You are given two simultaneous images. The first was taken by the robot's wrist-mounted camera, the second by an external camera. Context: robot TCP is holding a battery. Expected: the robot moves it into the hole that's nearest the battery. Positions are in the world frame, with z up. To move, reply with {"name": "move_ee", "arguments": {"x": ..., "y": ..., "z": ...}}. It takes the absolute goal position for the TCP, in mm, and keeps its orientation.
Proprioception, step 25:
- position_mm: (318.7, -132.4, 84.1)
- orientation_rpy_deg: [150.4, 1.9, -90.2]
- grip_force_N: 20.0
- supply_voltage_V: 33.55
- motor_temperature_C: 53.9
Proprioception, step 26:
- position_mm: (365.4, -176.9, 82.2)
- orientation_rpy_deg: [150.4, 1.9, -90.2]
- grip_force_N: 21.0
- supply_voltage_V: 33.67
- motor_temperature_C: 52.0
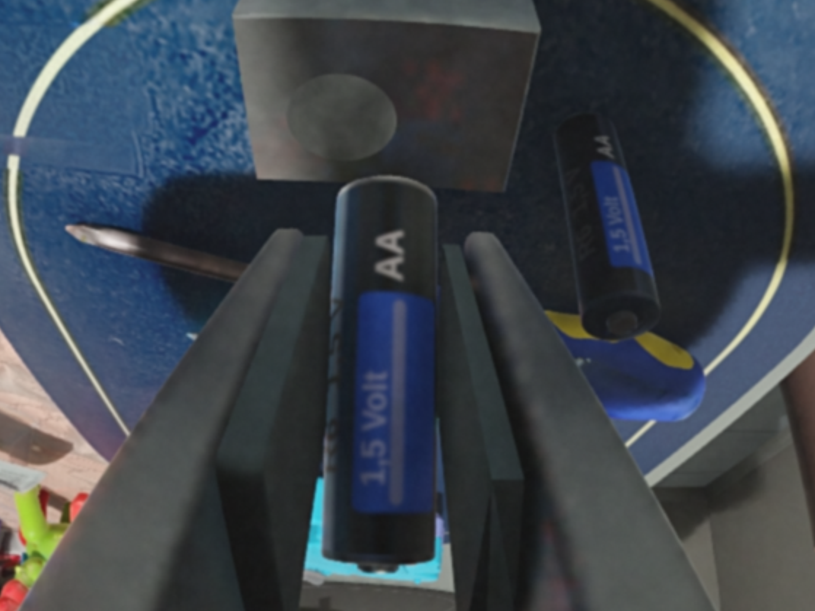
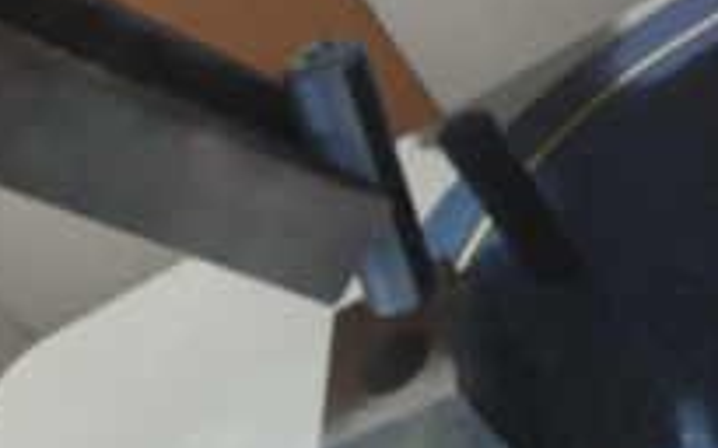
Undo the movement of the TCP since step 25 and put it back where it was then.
{"name": "move_ee", "arguments": {"x": 318.7, "y": -132.4, "z": 84.1}}
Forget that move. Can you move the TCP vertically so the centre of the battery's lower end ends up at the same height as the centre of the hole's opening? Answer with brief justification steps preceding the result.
Now at (365.4, -176.9, 82.2)
Move by (0.0, 0.0, -8.2)
x: 365.4 + 0.0 = 365.4
y: -176.9 + 0.0 = -176.9
z: 82.2 - 8.2 = 74.0
Answer: {"name": "move_ee", "arguments": {"x": 365.4, "y": -176.9, "z": 74.0}}
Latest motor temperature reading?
52.0 C
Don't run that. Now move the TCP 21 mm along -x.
{"name": "move_ee", "arguments": {"x": 344.4, "y": -176.9, "z": 82.2}}
